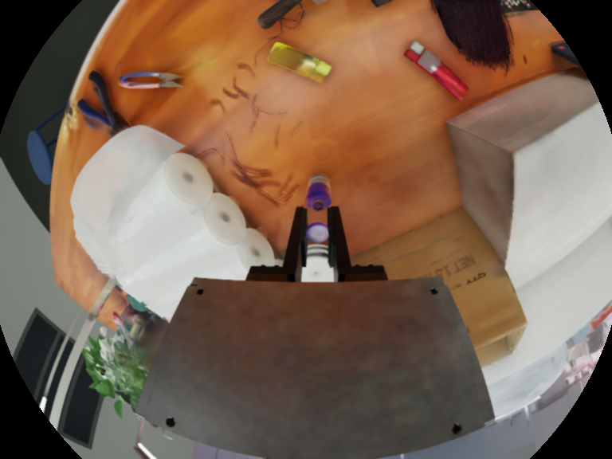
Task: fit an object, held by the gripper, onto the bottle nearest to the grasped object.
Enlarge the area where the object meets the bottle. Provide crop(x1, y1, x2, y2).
crop(260, 150, 360, 250)
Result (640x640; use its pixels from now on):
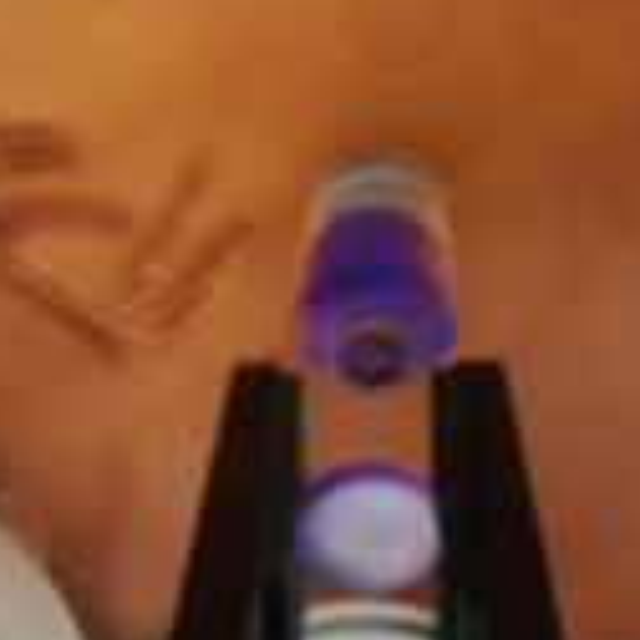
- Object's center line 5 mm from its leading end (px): [368, 535]
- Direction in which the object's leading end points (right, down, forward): [0.05, -0.56, 0.83]
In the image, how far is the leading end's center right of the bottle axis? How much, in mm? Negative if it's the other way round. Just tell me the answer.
+0.1
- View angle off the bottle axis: 34°
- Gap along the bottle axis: 41.2 mm
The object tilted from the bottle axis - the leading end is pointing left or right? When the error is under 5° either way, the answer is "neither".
neither
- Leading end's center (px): [368, 512]
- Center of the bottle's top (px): [372, 358]
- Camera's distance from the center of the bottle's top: 21.1 cm
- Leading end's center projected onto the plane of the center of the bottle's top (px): [374, 333]
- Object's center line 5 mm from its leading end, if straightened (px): [367, 539]
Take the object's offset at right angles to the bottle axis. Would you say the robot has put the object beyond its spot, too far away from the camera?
No
